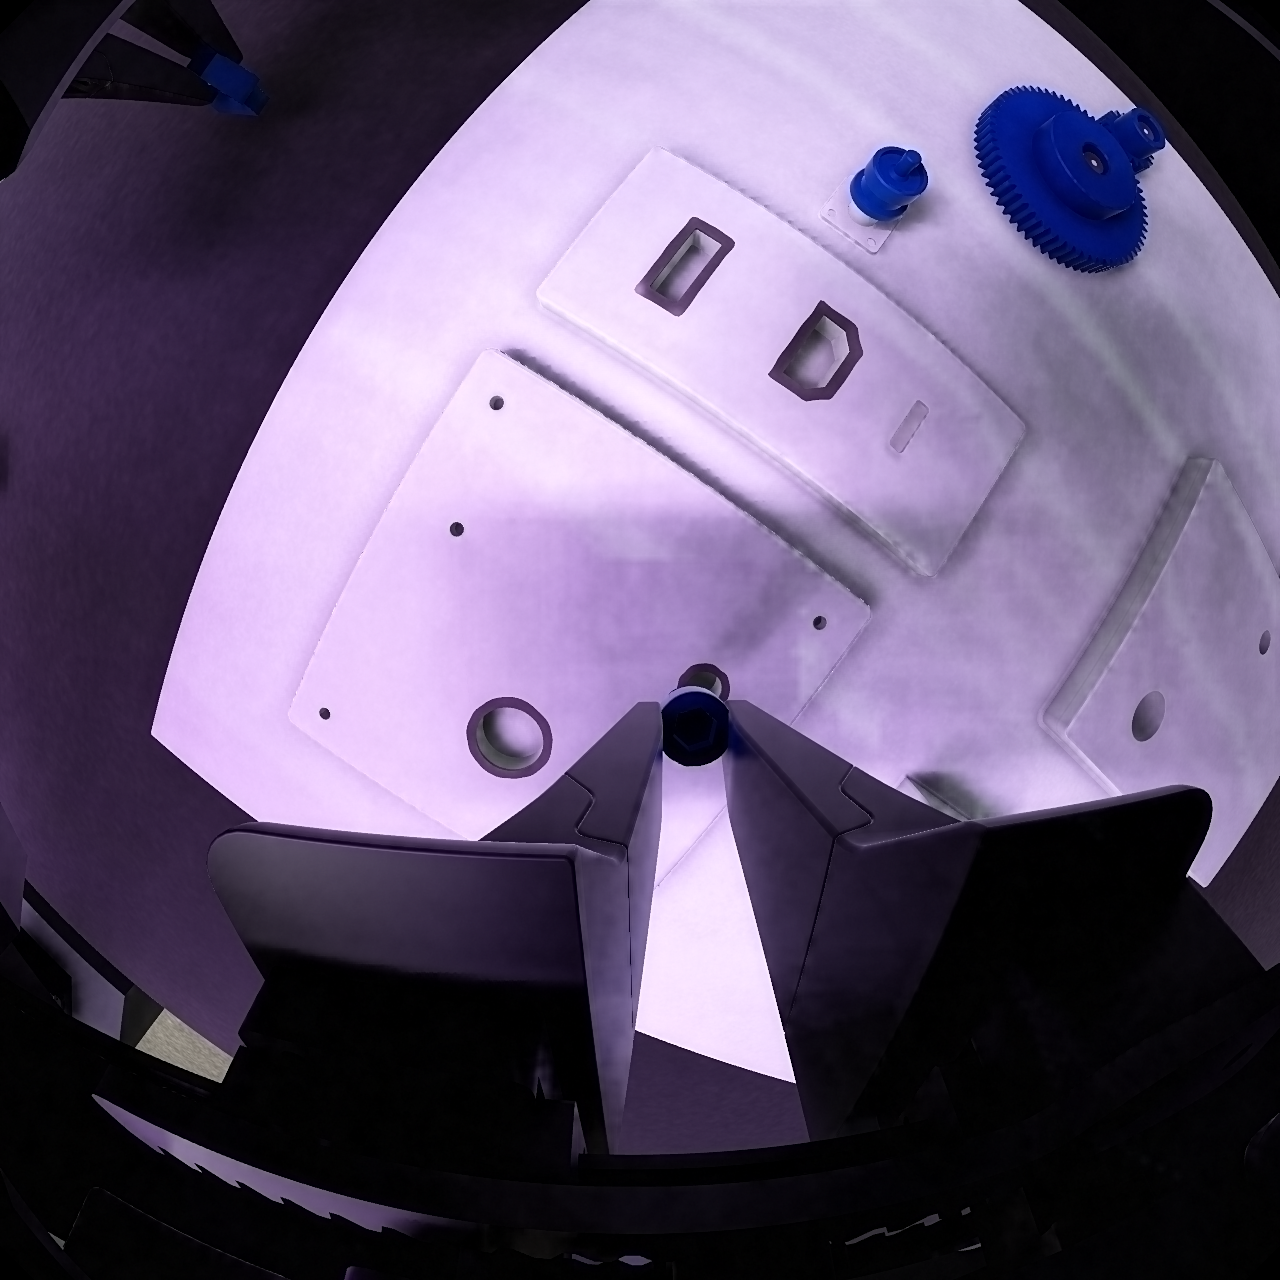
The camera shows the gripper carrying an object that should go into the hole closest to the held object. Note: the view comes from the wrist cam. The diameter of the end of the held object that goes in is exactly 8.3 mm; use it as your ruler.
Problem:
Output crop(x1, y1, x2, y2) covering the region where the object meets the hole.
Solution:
crop(570, 630, 760, 820)
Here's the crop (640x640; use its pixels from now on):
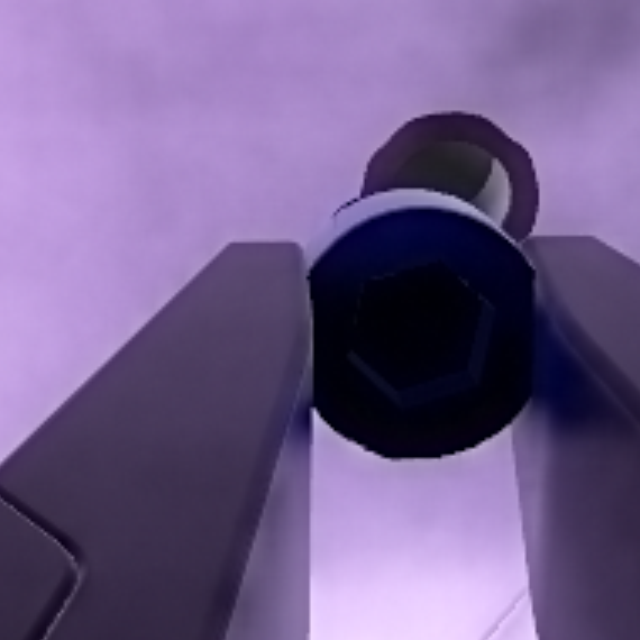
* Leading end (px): [381, 256]
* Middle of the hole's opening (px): [450, 200]
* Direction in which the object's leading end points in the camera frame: [0.00, -0.03, 1.00]
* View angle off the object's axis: 9 degrees
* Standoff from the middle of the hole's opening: 15.3 mm
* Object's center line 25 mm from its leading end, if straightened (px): [419, 424]
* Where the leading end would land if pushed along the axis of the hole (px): [363, 180]
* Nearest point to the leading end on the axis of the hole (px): [476, 277]

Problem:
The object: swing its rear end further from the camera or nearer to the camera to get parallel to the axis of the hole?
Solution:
Further

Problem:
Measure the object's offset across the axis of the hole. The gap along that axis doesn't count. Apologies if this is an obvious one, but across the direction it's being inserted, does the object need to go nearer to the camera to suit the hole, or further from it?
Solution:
further
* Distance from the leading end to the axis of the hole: 6.3 mm
